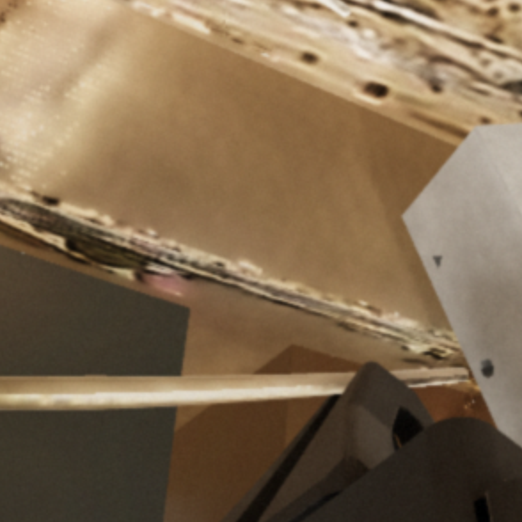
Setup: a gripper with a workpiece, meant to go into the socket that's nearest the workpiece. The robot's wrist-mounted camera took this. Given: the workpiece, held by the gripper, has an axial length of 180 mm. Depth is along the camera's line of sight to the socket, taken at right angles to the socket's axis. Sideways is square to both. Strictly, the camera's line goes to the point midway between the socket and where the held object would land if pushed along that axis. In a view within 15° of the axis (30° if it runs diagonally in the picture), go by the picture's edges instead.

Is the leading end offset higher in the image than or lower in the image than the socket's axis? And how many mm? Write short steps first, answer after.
Leading end at x=465, y=374, socket at x=486, y=367
Gap along the axis ≈ 7.3 mm
Pushed straight in, it lands at x=487, y=368
Its miss has a component of 0.6 px down in the image
Scale that way ≈ 3.95 px/mm
Offset = 0.6 / 3.95 = 0.2 mm
Answer: lower, 0.2 mm
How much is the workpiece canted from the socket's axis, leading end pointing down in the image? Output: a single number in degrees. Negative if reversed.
+6
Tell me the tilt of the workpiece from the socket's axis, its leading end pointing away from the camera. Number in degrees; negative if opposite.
+14
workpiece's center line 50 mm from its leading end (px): x=313, y=384
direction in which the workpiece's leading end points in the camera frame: [0.71, 0.13, 0.69]
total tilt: 16°
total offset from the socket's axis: 0.4 mm
